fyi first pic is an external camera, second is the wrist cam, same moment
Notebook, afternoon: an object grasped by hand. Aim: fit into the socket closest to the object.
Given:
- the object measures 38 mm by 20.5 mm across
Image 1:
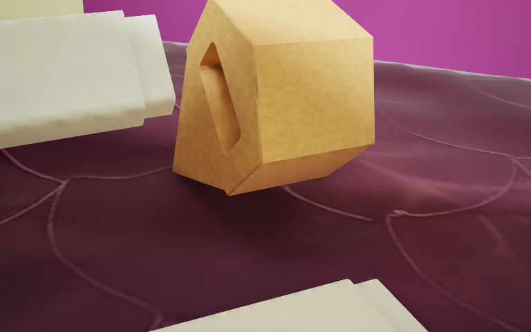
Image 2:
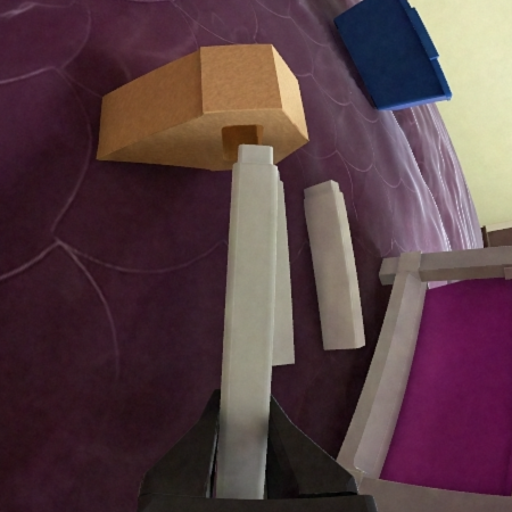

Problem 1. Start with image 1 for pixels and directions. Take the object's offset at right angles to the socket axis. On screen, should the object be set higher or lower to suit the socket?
lower
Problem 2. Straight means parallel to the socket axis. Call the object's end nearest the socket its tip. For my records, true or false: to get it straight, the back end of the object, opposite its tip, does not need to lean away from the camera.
True
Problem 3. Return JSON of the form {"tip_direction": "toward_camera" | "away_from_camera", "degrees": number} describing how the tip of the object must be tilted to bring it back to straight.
{"tip_direction": "away_from_camera", "degrees": 6}
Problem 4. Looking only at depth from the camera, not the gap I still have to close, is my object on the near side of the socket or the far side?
It's on the far side.
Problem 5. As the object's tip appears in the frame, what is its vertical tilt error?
Tip tilted up
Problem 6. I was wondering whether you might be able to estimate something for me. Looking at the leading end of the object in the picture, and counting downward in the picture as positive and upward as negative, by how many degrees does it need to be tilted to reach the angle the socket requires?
+2°
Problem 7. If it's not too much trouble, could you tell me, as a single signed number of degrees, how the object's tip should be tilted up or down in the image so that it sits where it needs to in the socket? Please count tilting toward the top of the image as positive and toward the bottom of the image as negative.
-2°
